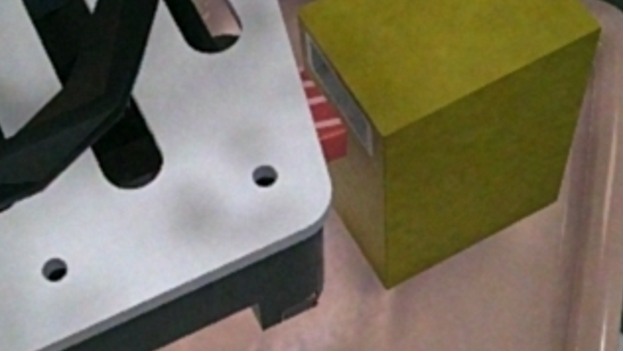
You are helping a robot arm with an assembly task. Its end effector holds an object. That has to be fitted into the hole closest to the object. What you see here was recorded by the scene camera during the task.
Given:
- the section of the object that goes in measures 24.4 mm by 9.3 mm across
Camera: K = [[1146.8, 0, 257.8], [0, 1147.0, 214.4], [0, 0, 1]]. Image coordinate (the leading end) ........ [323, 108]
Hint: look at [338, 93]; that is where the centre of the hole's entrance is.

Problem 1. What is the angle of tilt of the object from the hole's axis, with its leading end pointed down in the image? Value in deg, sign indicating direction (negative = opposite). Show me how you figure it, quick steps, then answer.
Leading end at [323, 108]
10 mm back along its center line: [284, 123]
If it were straight, that would be at [285, 127]
The difference has a component of 4.4 px up in the image
At about 4.44 px/mm, that's 4.4 / 4.44 = 1.0 mm
Its rear end leans asin(1.0 / 10) = 6° that way, so its leading end points down in the image
Answer: 6
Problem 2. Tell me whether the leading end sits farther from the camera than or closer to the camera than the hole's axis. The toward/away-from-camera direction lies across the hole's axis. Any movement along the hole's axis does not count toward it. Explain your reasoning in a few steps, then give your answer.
Leading end at [323, 108], hole at [338, 93]
Gap along the axis ≈ 5.6 mm
Pushed straight in, it lands at [345, 97]
Its miss has a component of 4.6 px closer to the camera
Scale that way ≈ 1.06 px/mm
Offset = 4.6 / 1.06 = 4.3 mm
Answer: Closer
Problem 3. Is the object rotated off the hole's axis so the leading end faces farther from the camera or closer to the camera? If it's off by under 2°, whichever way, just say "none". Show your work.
If it were straight, the object would be seen about 77° from end-on
It's seen about 71° from end-on
Its rear end leans 77 - 71 = 6° closer to the camera, so its leading end points farther from the camera
Answer: Farther
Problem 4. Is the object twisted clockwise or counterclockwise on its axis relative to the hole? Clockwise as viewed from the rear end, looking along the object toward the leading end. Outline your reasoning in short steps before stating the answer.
Across its leading end, its midline runs from [299, 76] to [349, 142]
Matched to the hole, that would run from [300, 70] to [348, 148]
So it's rolled about 9° counterclockwise
Answer: Counterclockwise
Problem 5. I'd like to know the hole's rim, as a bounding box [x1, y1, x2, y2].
[309, 38, 367, 149]
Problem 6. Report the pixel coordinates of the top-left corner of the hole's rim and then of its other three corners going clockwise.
[309, 38], [366, 121], [367, 149], [312, 67]
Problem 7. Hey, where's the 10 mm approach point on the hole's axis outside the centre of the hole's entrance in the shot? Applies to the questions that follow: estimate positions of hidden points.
[300, 112]
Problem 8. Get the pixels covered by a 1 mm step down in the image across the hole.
4.3
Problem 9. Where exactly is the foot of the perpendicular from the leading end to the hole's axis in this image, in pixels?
[317, 104]
